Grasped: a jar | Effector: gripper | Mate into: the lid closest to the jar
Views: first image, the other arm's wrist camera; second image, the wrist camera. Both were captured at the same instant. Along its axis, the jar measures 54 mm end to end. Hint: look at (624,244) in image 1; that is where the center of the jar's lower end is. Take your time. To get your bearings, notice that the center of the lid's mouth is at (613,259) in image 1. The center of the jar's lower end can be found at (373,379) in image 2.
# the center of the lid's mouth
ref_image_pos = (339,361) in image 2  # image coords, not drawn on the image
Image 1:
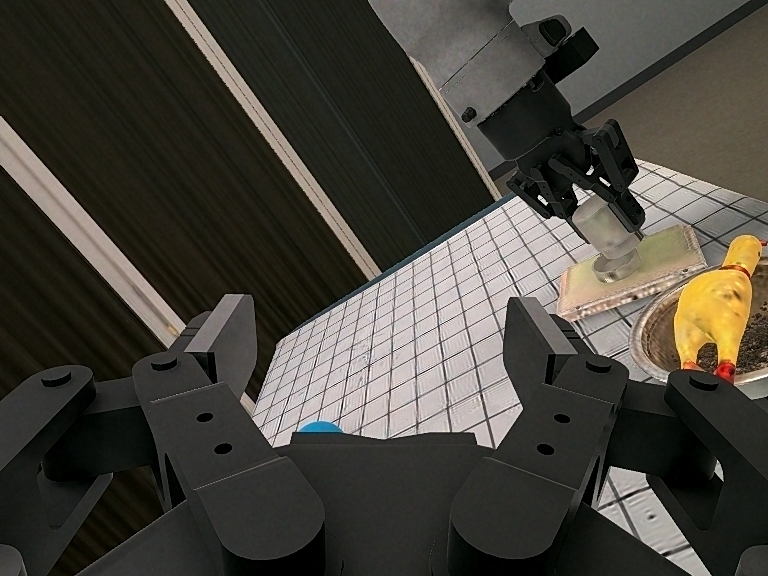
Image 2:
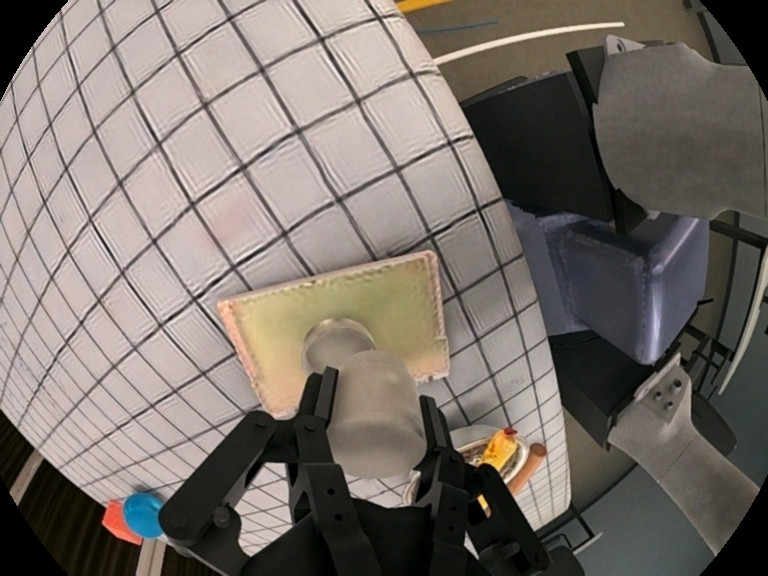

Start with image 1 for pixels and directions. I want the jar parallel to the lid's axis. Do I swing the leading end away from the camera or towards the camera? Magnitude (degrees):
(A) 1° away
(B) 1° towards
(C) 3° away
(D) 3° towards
C
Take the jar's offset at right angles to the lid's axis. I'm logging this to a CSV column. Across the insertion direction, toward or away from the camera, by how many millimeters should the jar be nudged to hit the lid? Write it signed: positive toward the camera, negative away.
-10.9
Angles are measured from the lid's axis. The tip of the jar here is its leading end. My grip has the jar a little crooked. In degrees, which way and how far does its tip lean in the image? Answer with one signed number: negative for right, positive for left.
-10°
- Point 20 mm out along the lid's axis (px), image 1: (605,243)
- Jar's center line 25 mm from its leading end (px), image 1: (609,226)
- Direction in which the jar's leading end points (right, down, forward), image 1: [0.68, 0.71, 0.19]
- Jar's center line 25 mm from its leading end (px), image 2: (373,410)
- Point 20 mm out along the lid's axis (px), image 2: (342,381)
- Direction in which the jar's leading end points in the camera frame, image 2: [-0.03, -0.38, 0.93]
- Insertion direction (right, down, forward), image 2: [-0.20, -0.36, 0.91]
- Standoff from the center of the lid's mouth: 1.48 cm
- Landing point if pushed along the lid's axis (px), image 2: (369,364)
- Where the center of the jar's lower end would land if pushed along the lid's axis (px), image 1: (630,256)
